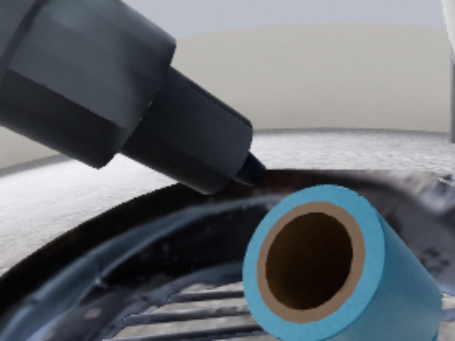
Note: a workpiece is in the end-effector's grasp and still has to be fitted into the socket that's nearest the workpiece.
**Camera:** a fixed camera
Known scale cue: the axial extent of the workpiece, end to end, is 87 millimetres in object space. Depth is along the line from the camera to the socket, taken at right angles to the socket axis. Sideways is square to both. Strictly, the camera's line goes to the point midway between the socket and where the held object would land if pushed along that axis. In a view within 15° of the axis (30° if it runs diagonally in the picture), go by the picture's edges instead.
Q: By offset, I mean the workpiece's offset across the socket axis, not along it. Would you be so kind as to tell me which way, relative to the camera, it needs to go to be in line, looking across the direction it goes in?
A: Away from the camera
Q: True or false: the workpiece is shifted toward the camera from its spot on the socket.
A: True
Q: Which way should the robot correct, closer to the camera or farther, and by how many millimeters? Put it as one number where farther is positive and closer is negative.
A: +3.9 mm
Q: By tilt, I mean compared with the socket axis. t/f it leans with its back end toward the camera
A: false
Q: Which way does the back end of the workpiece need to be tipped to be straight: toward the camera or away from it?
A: The back end needs to be tipped toward the camera.
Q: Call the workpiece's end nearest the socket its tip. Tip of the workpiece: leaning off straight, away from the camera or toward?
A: Toward
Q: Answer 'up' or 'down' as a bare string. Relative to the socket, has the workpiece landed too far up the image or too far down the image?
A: up
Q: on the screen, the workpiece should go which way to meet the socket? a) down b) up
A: a
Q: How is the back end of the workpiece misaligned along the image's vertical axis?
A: Tilted down
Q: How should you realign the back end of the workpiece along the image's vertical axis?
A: Tilt it up
